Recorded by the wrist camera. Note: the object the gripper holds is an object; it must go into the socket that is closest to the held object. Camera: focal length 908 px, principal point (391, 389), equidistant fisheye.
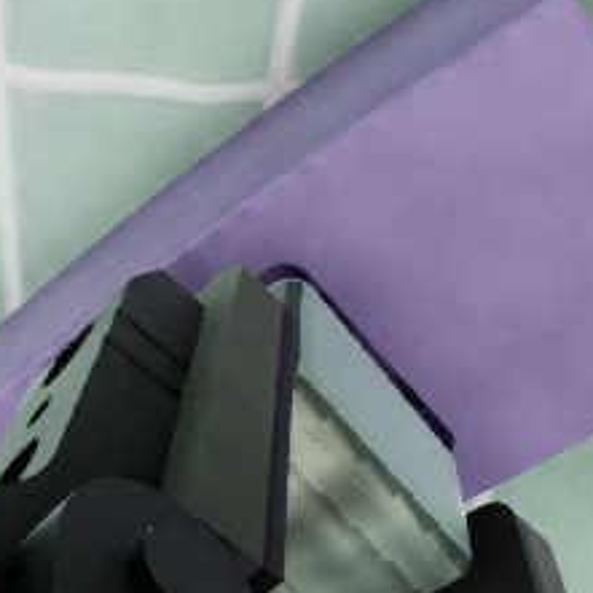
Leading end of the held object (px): (300, 416)
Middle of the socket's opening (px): (300, 407)
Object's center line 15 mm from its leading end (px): (298, 508)
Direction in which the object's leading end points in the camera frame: [-0.06, -0.57, 0.82]
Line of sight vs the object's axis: 36°
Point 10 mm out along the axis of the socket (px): (293, 466)
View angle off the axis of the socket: 39°
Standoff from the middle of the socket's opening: 0.4 cm
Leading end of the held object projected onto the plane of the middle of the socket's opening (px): (303, 394)
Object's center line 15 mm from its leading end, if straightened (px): (289, 514)
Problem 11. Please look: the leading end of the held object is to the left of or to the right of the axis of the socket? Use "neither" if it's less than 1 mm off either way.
neither
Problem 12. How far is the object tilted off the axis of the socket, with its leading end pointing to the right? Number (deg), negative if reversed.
-3
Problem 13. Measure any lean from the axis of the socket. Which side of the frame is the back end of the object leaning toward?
Right
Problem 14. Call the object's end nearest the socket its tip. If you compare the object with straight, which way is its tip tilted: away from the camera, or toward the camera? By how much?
Away from the camera, 3 degrees
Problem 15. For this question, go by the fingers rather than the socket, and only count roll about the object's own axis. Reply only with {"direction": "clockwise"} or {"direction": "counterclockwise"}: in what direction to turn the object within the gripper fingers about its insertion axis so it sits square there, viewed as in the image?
{"direction": "counterclockwise"}
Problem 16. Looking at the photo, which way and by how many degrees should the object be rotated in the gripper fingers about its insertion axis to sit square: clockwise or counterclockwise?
counterclockwise, 8°
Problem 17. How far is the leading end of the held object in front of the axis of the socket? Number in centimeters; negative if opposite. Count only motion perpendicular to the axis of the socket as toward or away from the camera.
0.2
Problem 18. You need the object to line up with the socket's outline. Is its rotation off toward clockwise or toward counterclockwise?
It's off toward clockwise.
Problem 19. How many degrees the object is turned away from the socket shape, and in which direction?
2° clockwise
